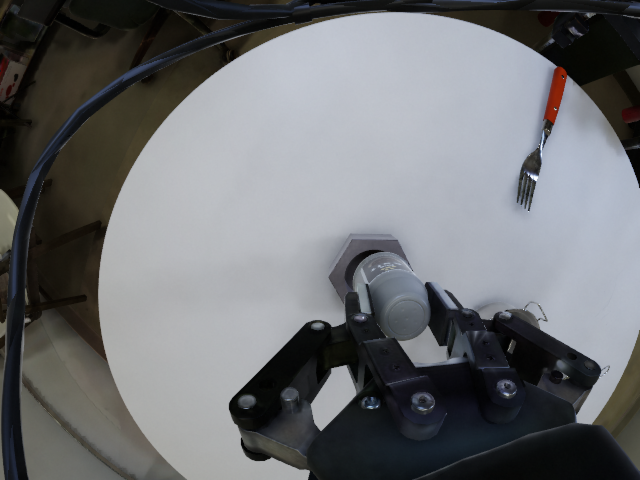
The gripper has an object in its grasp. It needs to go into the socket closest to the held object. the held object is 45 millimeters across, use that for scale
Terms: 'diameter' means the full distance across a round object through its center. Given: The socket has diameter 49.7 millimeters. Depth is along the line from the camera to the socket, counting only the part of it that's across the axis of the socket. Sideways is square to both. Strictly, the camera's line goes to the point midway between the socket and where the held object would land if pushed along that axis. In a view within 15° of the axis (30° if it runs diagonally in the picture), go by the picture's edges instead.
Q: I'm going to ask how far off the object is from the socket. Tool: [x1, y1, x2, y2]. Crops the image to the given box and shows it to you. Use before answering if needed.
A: [300, 180, 470, 350]
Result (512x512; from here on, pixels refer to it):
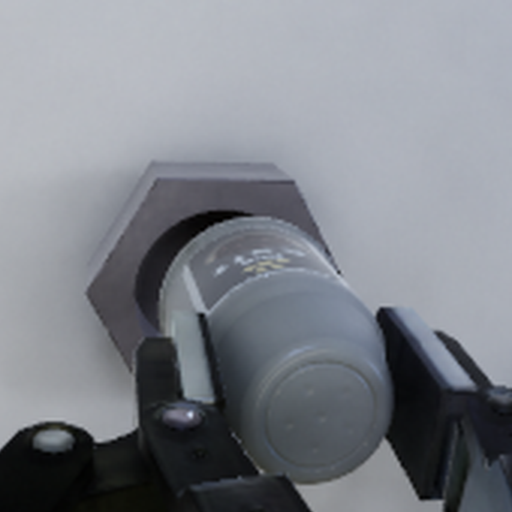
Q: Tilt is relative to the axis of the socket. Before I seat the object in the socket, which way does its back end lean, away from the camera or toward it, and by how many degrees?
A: Toward the camera, by 2.2 degrees.
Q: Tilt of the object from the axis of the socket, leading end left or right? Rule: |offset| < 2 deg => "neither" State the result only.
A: neither
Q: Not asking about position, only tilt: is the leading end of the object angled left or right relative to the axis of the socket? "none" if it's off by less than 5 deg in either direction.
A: none
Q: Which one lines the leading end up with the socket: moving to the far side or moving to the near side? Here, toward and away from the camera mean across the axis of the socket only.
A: Far side
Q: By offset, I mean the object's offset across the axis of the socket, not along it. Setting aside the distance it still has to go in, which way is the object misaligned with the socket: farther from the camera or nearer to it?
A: Nearer
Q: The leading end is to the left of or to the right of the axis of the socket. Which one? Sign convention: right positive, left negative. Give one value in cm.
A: 0.55
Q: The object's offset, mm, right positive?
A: 5.5 mm
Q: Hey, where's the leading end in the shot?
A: (249, 306)
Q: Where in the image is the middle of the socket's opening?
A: (221, 295)
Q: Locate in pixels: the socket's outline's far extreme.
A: (255, 367)
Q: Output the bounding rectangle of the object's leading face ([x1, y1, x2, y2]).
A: [158, 216, 337, 391]
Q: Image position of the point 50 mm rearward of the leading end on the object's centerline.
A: (293, 375)
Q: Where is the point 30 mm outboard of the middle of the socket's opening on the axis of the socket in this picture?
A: (236, 330)
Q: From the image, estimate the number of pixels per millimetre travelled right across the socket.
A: 3.5
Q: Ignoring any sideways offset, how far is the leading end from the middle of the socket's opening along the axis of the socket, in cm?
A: Unclear at this size: probably 2.00 to 4.60 cm. A closer look would help.
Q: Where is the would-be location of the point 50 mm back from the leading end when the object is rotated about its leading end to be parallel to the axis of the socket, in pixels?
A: (291, 386)
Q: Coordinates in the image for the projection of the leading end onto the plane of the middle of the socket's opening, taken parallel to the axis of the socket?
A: (230, 270)
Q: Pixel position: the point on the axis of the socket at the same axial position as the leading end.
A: (238, 335)
